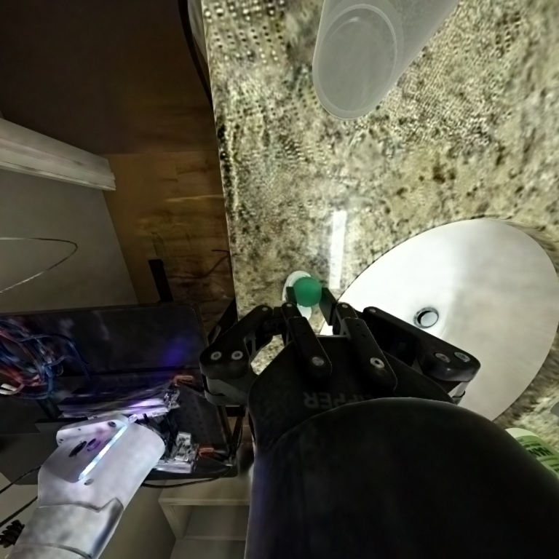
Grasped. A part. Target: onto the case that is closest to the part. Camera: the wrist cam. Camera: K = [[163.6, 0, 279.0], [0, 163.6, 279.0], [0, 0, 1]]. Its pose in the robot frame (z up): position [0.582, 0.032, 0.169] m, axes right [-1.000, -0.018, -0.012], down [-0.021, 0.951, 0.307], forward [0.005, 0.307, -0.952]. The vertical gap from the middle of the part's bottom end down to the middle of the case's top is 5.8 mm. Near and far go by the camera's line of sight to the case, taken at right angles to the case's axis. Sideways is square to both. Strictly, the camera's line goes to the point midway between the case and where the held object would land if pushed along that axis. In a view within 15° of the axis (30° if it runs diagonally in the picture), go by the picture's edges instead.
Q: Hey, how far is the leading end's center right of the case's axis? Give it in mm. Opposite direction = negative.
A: 4
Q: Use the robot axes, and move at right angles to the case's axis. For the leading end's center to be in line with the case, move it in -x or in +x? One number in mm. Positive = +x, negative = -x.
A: 6
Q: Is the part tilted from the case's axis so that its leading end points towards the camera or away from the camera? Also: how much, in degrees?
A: 6° away
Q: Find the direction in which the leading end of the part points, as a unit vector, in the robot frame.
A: [-0.03, 0.10, -0.99]
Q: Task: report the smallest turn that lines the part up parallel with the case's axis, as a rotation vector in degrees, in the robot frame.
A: [-6, -2, 0]
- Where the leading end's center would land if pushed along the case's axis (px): (305, 289)
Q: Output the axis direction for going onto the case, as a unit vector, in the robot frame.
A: [0.00, 0.00, -1.00]
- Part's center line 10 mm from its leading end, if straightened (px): (307, 294)
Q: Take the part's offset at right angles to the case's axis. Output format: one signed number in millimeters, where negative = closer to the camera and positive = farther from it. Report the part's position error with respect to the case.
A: 5
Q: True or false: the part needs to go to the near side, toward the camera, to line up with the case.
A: True
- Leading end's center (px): (306, 291)
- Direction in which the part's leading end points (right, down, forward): [0.04, -0.21, 0.98]
